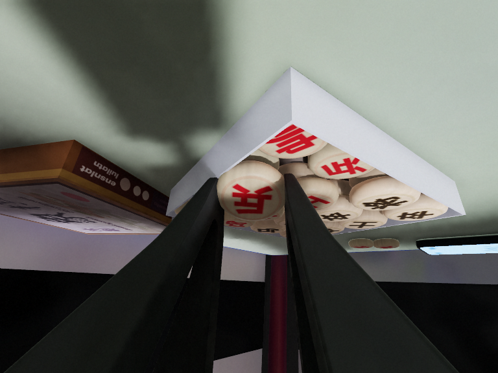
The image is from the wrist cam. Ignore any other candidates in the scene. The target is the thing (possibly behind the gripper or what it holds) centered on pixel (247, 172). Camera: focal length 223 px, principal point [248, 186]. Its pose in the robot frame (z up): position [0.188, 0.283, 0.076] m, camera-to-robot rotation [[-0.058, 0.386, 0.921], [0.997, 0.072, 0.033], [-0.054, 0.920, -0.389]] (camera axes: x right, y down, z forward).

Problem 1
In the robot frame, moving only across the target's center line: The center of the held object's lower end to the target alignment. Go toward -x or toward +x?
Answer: +x
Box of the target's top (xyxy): [218, 157, 276, 183]

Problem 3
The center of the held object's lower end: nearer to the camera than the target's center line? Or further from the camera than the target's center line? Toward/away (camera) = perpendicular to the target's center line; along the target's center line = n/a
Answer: Nearer

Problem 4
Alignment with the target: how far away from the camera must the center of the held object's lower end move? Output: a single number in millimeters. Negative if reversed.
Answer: 4.5
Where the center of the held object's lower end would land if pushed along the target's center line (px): [253, 167]

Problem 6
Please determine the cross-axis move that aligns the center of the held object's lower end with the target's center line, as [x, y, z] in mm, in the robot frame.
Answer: [4.6, -2.1, 0.0]
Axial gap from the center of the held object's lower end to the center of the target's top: 8.1 mm

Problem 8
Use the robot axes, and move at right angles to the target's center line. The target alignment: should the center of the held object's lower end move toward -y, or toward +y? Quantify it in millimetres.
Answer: 2.1 mm -y

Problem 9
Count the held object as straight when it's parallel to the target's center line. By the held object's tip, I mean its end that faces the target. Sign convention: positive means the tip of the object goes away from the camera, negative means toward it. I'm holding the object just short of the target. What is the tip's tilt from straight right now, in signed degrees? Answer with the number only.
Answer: 27

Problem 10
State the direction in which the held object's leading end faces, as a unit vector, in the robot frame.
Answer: [0.45, 0.03, -0.89]
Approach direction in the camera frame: [0.05, -0.92, 0.39]
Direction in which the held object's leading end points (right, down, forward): [0.06, -0.65, 0.76]
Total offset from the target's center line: 5.1 mm
